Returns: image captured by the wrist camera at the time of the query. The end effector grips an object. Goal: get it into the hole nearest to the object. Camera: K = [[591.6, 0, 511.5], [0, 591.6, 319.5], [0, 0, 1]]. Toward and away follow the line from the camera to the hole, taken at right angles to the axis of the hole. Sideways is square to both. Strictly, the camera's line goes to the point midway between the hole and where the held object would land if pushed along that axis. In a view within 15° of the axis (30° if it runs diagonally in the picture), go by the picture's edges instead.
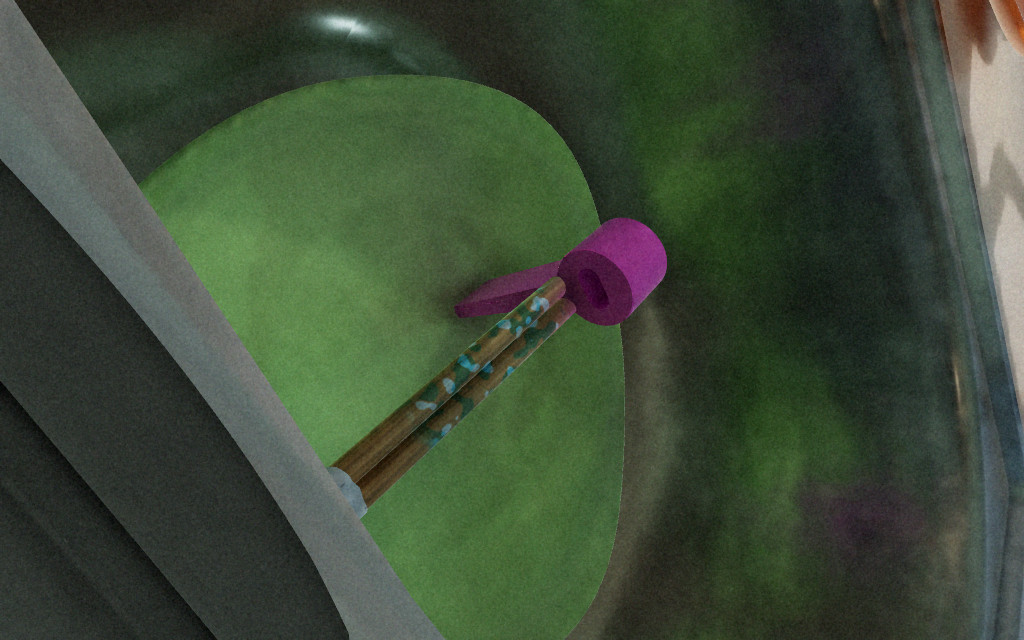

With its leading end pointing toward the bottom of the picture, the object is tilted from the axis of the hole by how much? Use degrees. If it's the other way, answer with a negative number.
0.3
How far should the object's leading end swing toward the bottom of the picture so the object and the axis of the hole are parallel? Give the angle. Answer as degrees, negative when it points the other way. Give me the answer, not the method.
-0.3
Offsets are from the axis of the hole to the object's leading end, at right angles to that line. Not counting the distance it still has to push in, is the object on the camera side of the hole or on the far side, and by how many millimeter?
On the far side, 3.3 mm.
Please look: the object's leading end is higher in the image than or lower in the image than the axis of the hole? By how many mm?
5.1 mm higher
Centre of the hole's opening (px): (593, 289)
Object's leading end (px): (564, 294)
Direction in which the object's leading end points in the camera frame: [0.60, -0.51, 0.62]
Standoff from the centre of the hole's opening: 7.6 mm
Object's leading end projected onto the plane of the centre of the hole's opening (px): (577, 282)
